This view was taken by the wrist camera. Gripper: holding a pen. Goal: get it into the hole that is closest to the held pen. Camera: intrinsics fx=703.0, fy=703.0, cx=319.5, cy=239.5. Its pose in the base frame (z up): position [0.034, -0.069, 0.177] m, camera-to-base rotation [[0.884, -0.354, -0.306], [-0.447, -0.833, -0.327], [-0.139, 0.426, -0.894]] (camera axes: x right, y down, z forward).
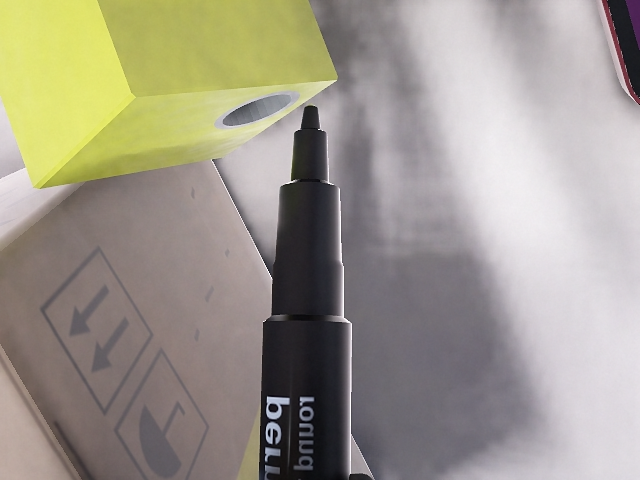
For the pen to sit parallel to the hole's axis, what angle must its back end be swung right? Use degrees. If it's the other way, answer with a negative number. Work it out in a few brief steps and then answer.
Leading end at (311, 102)
50 mm back along its center line: (305, 406)
If it were straight, that would be at (418, 382)
The difference has a component of 112.0 px left
At about 6.21 px/mm, that's 112.0 / 6.21 = 18.0 mm
Its back end leans asin(18.0 / 50) = 21° that way, so its leading end points right
=> +21
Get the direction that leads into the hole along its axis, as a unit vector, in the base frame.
[0.00, 0.92, -0.40]
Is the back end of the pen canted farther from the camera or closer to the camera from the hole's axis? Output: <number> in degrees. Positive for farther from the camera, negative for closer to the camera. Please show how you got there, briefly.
If it were straight, the pen would be seen about 76° from end-on
It's seen about 69° from end-on
Its back end leans 76 - 69 = 7° closer to the camera, so its leading end points farther from the camera
=> -7
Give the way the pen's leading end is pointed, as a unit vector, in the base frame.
[0.31, 0.76, -0.57]
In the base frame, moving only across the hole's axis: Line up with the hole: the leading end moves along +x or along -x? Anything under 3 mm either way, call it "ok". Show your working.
Move right ≈ -8.9 mm, along [0.96, -0.11, -0.26]
Move farther from the camera ≈ -0.3 mm, along [-0.29, -0.38, -0.88]
x: -8.9 × 0.96 + -0.3 × -0.29 = -8.5 mm
=> -x
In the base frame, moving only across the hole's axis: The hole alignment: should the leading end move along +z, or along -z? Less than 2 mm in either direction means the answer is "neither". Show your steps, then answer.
Move right ≈ -8.9 mm, along [0.96, -0.11, -0.26]
Move farther from the camera ≈ -0.3 mm, along [-0.29, -0.38, -0.88]
z: -8.9 × -0.26 + -0.3 × -0.88 = 2.6 mm
=> +z
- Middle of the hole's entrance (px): (257, 110)
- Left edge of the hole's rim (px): (222, 123)
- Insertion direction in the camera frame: [-0.35, -0.93, 0.06]
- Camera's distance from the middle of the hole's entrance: 12.1 cm
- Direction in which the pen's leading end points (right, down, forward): [0.01, -0.99, 0.17]
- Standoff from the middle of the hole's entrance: 2.0 mm
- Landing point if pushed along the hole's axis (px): (306, 91)
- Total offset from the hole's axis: 9.0 mm
